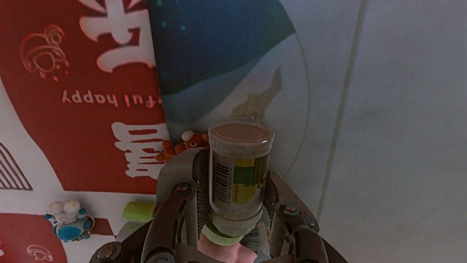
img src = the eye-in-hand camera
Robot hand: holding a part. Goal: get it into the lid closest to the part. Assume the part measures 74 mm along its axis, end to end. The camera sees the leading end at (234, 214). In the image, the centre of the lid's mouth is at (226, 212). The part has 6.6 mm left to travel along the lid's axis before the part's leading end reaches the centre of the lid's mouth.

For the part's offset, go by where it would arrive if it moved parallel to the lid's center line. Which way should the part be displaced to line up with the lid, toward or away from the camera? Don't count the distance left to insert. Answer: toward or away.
away
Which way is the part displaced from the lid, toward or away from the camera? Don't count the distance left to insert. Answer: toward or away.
toward
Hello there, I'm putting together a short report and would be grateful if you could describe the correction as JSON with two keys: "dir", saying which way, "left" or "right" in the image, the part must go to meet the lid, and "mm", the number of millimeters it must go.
{"dir": "left", "mm": 7}
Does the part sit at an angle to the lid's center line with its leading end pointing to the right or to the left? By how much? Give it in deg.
Right, 13°
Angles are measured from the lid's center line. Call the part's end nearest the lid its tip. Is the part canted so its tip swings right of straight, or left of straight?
Right
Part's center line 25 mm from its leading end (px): (236, 190)
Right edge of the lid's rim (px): (247, 223)
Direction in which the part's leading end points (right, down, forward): [-0.06, 0.93, 0.35]
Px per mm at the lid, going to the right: 1.2
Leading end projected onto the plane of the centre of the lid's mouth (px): (232, 220)
